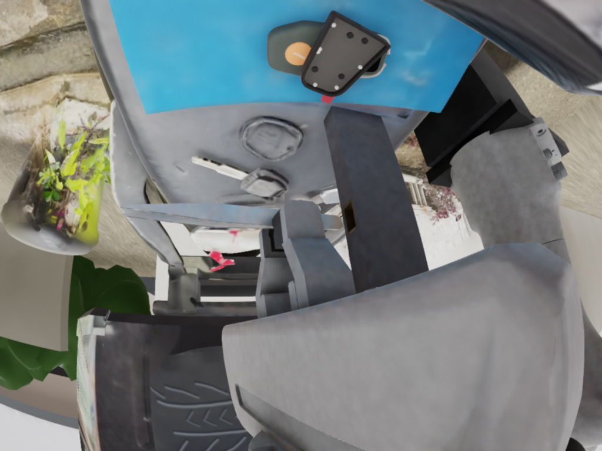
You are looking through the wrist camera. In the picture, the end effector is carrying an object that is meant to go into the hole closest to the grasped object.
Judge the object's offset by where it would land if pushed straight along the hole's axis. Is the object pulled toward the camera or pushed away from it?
pushed
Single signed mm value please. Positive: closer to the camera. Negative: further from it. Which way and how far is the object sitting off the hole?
-5
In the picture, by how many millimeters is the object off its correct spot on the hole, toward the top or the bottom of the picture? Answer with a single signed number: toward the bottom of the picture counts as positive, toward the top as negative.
+3 mm
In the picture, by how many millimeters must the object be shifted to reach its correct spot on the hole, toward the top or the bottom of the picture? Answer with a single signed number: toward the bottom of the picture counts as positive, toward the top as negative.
-3 mm
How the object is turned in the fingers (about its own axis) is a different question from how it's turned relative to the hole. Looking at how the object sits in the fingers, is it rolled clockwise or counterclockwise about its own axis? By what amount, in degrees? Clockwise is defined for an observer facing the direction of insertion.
Can't tell exactly from this view: probably between 8° clockwise and 22° counterclockwise. A closer look or another angle would help.
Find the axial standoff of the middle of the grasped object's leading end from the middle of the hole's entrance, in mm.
2 mm
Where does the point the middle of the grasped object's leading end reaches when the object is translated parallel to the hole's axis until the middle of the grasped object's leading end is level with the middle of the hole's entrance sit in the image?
[345, 223]
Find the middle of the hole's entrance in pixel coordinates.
[349, 217]
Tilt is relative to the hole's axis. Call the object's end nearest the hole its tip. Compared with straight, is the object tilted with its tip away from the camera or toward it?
It's tilted with its tip away from the camera.
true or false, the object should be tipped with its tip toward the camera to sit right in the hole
true
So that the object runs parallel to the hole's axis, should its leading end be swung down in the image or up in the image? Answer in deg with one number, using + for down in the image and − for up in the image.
-1
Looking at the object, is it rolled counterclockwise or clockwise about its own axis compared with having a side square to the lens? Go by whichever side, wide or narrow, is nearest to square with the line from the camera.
Counterclockwise
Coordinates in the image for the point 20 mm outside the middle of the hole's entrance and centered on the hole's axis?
[314, 215]
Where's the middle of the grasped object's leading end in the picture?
[341, 223]
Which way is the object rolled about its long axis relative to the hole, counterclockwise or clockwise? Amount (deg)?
Can't tell exactly from this view: somewhere between 28° clockwise and 2° counterclockwise. I'd look again from closer, or from another side.
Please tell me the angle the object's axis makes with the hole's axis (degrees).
10°
